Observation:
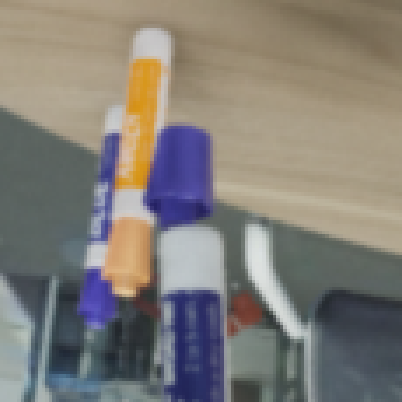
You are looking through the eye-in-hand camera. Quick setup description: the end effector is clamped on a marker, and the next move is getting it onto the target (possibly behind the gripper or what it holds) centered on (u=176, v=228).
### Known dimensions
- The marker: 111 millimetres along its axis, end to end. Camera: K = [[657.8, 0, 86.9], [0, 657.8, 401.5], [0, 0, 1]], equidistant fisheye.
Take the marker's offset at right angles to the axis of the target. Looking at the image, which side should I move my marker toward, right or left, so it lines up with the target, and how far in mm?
Left, 4.0 mm
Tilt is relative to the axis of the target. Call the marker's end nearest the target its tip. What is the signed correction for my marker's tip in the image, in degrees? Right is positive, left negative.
7°
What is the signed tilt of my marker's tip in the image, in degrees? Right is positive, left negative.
-7°
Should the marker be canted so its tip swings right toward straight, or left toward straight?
Right
